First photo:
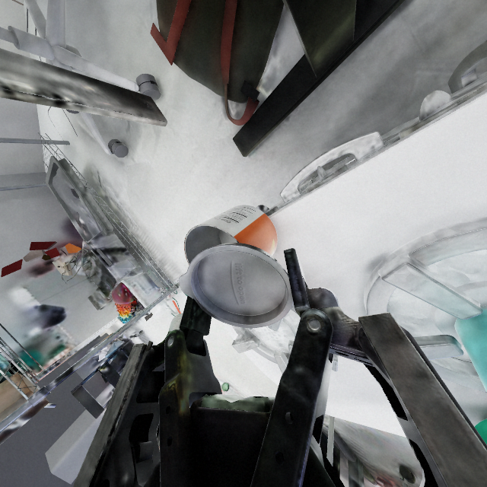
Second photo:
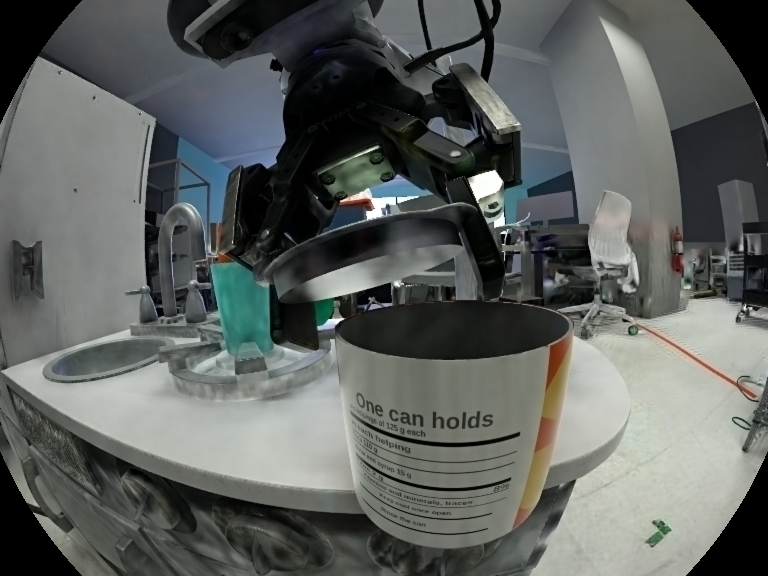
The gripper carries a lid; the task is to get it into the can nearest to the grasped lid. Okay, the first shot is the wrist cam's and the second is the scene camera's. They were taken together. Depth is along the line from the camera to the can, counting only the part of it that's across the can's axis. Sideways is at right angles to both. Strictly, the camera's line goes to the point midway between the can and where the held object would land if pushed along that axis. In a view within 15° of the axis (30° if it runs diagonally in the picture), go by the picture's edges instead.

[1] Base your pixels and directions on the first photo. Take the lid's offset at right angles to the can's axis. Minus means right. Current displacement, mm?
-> -22.1 mm

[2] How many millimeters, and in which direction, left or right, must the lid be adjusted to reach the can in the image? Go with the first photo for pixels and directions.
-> 22.1 mm, left

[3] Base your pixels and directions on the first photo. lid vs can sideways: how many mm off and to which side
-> 22.1 mm, right

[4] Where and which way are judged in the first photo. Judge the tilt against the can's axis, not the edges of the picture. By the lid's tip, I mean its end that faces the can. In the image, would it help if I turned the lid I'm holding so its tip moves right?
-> Yes

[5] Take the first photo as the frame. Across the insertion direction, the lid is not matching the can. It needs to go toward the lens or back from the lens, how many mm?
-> Back from the lens, 16.7 mm.

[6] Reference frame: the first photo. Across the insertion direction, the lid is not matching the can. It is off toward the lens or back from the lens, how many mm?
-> Toward the lens, 16.7 mm.

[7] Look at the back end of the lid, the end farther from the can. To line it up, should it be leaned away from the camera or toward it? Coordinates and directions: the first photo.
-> Away

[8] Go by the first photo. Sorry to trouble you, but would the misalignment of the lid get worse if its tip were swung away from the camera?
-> Yes

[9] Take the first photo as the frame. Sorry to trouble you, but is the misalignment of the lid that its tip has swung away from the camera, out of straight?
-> Yes
